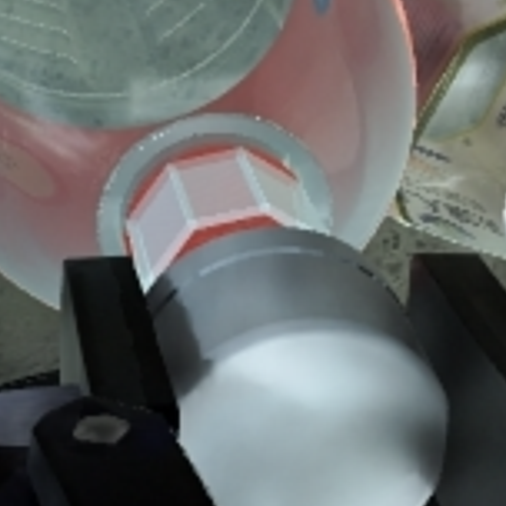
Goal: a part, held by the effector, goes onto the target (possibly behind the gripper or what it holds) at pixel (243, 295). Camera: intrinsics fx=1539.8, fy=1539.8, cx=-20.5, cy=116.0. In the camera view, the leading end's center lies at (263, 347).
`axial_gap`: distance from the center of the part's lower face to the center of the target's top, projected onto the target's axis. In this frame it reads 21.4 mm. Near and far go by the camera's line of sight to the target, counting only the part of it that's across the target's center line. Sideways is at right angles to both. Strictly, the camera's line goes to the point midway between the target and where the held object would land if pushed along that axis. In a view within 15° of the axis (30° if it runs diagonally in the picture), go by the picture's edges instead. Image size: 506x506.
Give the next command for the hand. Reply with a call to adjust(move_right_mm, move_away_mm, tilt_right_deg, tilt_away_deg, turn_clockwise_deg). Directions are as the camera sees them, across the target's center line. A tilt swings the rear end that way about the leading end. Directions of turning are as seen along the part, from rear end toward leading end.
adjust(0.0, 5.8, 0, -1, 0)
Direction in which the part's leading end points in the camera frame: [-0.04, -0.40, 0.92]
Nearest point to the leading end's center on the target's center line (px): (279, 388)
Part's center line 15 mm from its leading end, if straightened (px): (293, 424)
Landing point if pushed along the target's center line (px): (228, 257)
